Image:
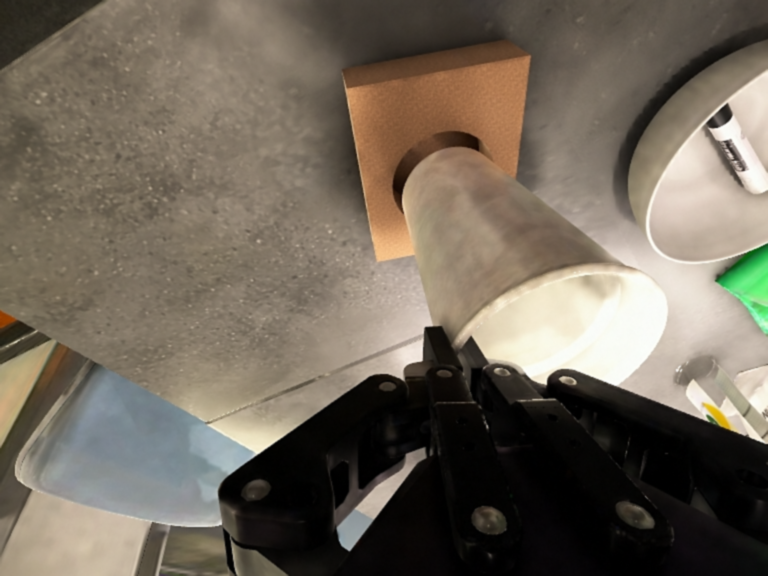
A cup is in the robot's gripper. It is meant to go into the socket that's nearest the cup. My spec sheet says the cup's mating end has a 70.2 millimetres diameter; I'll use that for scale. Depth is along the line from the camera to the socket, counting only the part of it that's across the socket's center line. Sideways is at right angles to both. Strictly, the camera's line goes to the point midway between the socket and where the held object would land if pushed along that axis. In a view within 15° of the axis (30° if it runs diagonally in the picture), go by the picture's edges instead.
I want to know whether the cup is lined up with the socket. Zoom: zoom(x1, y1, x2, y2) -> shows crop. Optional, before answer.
zoom(300, 30, 670, 400)
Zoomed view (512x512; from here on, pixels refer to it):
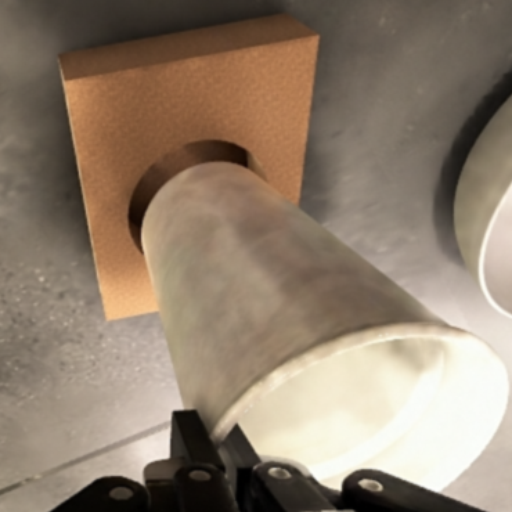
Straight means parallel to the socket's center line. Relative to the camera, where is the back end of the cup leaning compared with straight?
Toward the camera
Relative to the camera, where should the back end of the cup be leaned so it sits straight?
Away from the camera
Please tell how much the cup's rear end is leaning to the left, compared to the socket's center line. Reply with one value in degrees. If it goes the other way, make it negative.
-3
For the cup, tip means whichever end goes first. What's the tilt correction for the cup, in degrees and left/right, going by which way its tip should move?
3° right
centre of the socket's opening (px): [198, 210]
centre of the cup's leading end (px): [205, 226]
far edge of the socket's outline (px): [224, 260]
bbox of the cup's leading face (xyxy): [141, 160, 269, 282]
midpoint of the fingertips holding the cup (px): [200, 440]
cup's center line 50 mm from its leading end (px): [239, 279]
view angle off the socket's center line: 33°
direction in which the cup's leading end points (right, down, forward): [-0.17, -0.63, 0.76]
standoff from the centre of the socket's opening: 16 mm
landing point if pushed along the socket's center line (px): [197, 209]
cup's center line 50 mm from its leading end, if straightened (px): [236, 286]
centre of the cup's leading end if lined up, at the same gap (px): [207, 227]
